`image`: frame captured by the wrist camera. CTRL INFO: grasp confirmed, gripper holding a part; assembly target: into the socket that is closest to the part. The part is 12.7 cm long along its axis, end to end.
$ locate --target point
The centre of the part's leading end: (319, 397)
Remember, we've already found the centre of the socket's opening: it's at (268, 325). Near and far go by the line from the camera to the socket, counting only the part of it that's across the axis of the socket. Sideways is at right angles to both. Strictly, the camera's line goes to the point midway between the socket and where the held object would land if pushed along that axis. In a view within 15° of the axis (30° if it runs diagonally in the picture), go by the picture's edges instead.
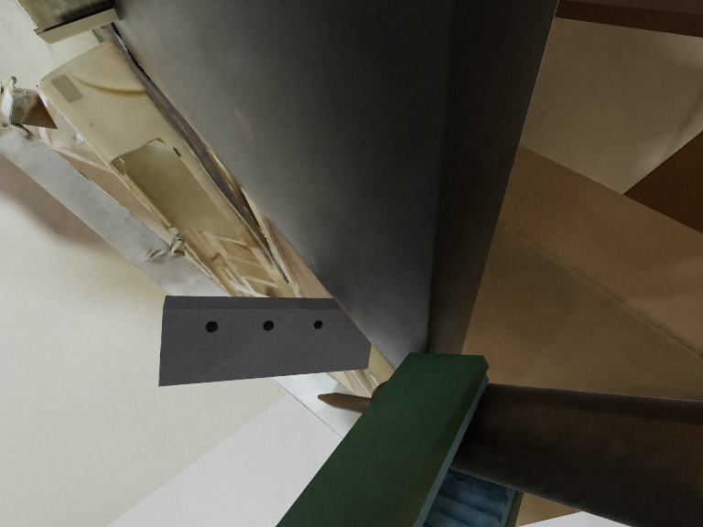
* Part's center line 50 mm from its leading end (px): (413, 414)
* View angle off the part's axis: 36 degrees
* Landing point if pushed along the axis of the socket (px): (271, 320)

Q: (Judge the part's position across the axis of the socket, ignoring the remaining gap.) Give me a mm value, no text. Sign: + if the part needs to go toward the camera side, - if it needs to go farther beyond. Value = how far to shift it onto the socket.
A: -2.4

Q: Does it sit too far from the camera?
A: No.

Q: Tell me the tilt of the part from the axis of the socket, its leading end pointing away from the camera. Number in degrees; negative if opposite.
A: +12

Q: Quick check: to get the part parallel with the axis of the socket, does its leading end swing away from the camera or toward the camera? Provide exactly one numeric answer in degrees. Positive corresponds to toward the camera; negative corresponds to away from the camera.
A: +12

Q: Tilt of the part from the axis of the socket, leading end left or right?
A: Left
